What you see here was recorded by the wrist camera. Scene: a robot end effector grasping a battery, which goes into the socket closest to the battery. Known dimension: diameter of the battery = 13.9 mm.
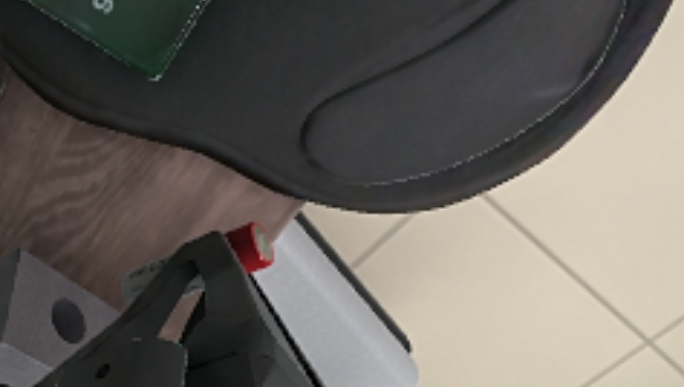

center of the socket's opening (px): [68, 320]
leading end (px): [133, 292]
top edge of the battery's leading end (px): [125, 272]
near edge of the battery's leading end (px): [122, 297]
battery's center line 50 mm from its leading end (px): [267, 241]
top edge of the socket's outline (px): [58, 299]
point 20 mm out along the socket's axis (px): [112, 298]
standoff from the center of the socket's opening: 23.1 mm
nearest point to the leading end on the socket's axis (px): [119, 295]
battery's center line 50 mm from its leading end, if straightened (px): [261, 228]
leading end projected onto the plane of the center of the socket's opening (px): [83, 317]
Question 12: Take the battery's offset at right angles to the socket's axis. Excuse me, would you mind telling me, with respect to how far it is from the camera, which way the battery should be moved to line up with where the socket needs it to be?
Nearer the camera
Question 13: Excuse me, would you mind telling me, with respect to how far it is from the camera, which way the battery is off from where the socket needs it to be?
Too far from the camera
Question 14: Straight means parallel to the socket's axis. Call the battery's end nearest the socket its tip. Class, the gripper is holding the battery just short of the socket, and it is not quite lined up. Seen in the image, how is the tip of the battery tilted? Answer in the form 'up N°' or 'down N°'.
up 5°
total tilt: 5 degrees
